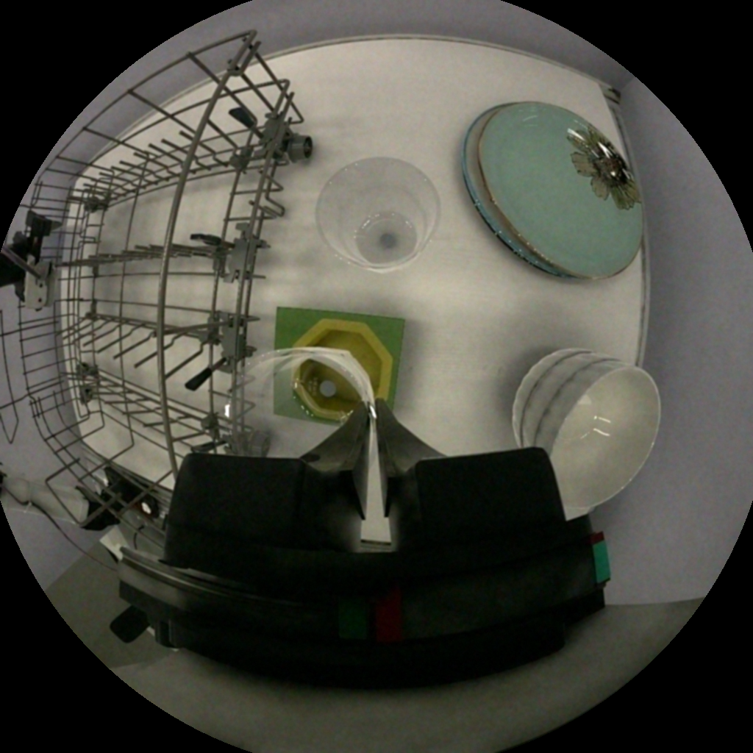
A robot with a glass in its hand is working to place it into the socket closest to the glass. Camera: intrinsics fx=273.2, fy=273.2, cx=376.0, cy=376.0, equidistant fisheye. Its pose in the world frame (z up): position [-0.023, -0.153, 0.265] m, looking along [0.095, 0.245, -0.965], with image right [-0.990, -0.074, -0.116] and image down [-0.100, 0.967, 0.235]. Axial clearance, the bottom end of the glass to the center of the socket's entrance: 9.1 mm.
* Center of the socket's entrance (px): [338, 372]
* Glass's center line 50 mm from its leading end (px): [314, 406]
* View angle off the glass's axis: 19°
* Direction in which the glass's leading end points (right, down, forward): [0.03, -0.22, 0.97]
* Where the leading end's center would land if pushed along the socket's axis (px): [332, 383]
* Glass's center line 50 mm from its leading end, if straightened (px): [307, 407]

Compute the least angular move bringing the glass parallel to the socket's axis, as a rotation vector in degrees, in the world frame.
[-1, 5, 0]

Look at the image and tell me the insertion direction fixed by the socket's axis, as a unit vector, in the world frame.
[0.00, 0.00, -1.00]

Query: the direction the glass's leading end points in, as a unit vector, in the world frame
[0.09, 0.02, -1.00]

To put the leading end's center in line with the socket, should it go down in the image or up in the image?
Up

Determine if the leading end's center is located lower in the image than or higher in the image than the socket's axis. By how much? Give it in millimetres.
Lower, 9.9 mm

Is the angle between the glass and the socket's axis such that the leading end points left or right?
Left

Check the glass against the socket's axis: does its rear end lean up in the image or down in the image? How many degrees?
Up, 1°

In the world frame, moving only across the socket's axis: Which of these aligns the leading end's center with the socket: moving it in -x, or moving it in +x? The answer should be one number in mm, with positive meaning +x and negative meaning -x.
-5.1
